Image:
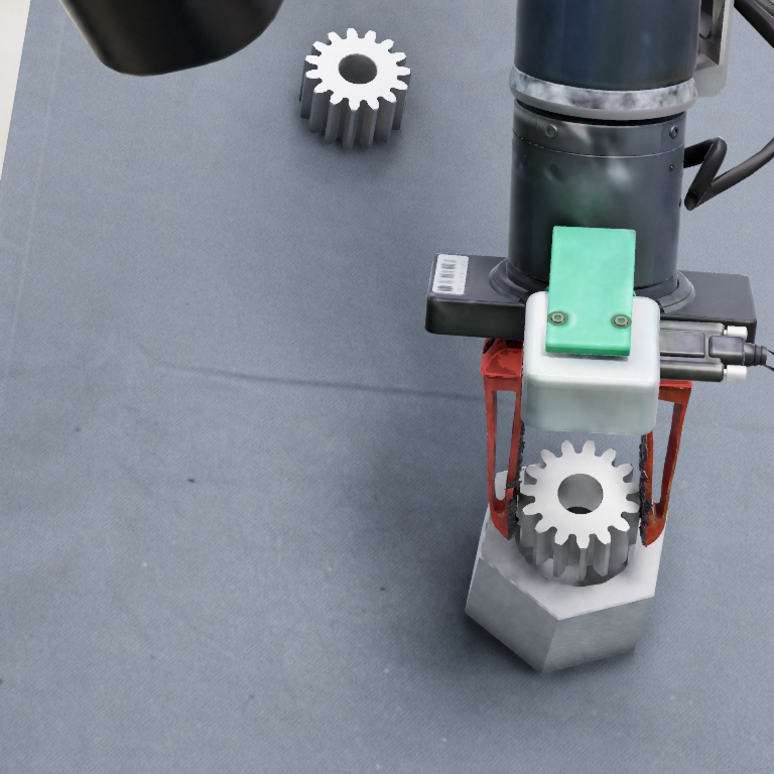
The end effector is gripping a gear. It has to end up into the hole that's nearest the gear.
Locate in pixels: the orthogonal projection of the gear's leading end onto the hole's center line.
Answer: (576, 527)
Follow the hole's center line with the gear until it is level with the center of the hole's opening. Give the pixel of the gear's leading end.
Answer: (575, 532)
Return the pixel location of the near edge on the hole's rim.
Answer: (559, 583)
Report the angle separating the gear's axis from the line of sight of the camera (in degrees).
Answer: 26
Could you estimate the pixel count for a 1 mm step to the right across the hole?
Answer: 2.8
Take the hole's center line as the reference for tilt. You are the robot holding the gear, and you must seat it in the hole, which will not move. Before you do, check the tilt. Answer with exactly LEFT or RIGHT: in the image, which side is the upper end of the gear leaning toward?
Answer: LEFT
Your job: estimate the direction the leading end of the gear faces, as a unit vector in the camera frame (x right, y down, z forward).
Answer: [0.02, 0.48, 0.88]
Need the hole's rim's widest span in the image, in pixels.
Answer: 124
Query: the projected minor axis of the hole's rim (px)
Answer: 103
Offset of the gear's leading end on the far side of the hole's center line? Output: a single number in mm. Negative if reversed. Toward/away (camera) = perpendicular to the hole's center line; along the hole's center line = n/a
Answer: 1
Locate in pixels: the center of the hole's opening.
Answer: (574, 533)
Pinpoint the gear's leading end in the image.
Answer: (577, 526)
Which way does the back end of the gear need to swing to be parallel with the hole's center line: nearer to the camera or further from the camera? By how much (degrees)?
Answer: 7 degrees further
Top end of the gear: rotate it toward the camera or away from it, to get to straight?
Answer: Away
